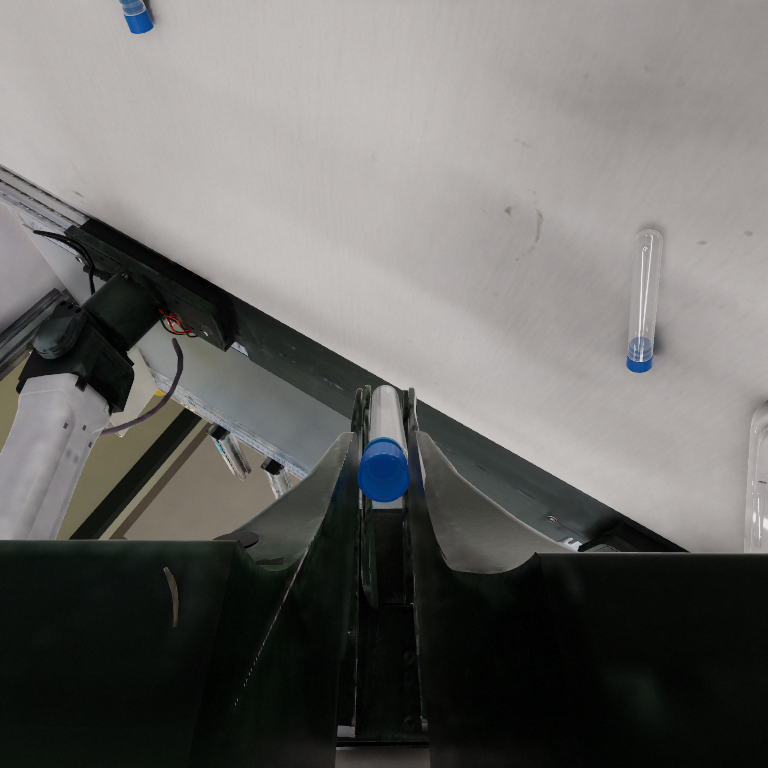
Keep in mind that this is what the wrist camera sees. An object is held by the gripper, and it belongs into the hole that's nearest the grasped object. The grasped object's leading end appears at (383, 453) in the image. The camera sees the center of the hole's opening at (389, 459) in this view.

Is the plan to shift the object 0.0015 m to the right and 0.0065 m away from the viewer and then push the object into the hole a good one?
Yes. It's already straight, so go ahead.
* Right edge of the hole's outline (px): (407, 459)
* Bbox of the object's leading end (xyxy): [363, 435, 403, 472]
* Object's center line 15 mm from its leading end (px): (383, 476)
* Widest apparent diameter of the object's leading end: 40 px
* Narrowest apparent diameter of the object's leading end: 37 px
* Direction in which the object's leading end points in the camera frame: [-0.01, -0.24, 0.97]
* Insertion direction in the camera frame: [-0.01, -0.24, 0.97]
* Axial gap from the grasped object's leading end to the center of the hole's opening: 0.0115 m
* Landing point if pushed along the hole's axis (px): (382, 439)
